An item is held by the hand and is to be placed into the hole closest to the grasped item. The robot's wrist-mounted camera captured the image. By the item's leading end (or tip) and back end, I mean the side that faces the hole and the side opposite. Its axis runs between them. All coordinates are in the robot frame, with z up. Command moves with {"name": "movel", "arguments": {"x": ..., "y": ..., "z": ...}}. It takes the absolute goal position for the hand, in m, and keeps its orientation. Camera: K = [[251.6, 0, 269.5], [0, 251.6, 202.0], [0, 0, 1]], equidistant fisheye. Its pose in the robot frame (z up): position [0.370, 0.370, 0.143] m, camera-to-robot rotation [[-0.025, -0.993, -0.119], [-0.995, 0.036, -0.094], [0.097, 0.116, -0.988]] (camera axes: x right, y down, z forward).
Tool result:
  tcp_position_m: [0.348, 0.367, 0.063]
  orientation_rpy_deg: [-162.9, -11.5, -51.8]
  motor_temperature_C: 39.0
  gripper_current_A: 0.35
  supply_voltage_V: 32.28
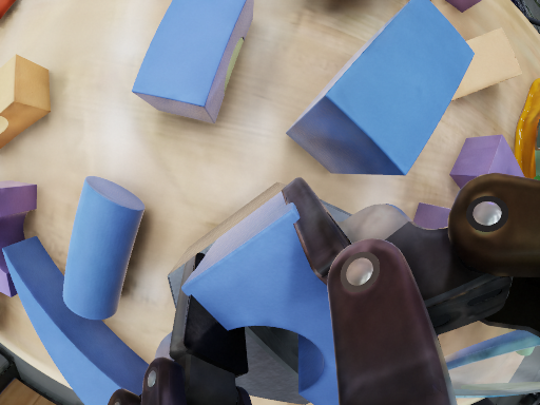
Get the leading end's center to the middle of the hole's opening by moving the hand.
{"name": "movel", "arguments": {"x": 0.322, "y": 0.368, "z": 0.058}}
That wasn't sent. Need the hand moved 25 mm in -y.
{"name": "movel", "arguments": {"x": 0.348, "y": 0.342, "z": 0.063}}
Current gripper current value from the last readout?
0.35 A
